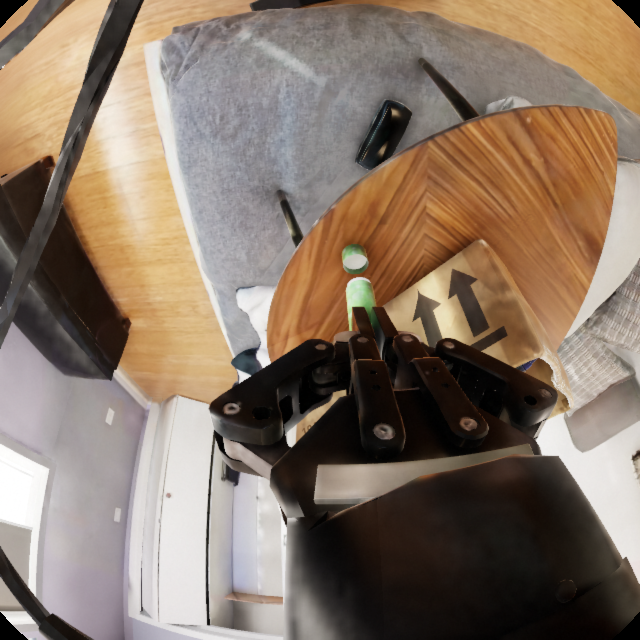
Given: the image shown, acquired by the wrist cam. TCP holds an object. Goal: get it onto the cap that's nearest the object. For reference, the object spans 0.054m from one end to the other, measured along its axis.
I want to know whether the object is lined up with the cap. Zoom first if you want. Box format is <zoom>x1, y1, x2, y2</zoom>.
<zoom>310, 210, 410, 310</zoom>
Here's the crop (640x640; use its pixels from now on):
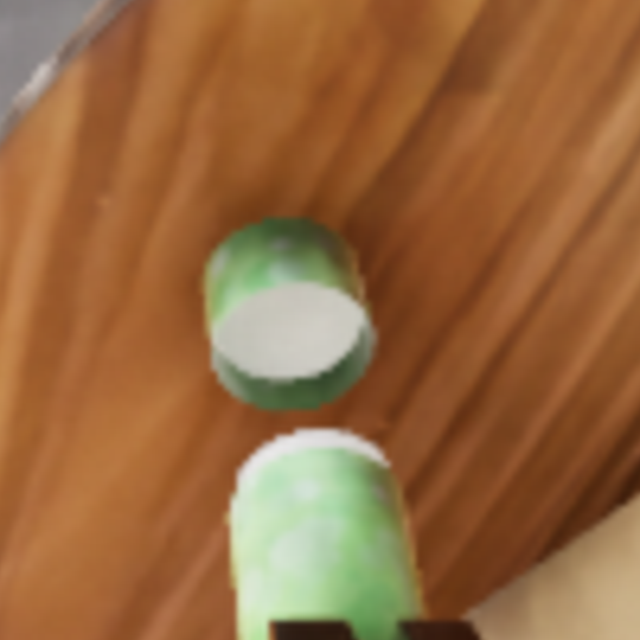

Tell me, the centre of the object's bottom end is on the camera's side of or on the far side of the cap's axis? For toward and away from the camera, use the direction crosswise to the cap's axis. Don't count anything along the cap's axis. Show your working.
Leading end at (312, 480), cap at (289, 323)
Gap along the axis ≈ 24.1 mm
Pushed straight on, it lands at (286, 337)
Its miss has a component of 13.1 px away from the camera
Scale that way ≈ 6.89 px/mm
Offset = 13.1 / 6.89 = 1.9 mm
Answer: far side

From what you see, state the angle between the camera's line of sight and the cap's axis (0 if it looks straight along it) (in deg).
39 deg

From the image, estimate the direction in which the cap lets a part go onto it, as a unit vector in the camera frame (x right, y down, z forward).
[-0.03, -0.76, 0.65]

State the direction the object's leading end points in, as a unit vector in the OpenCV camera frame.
[-0.02, -0.77, 0.64]

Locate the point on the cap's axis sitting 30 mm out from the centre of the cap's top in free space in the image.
(322, 506)

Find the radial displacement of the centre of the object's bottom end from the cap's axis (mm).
2.0 mm
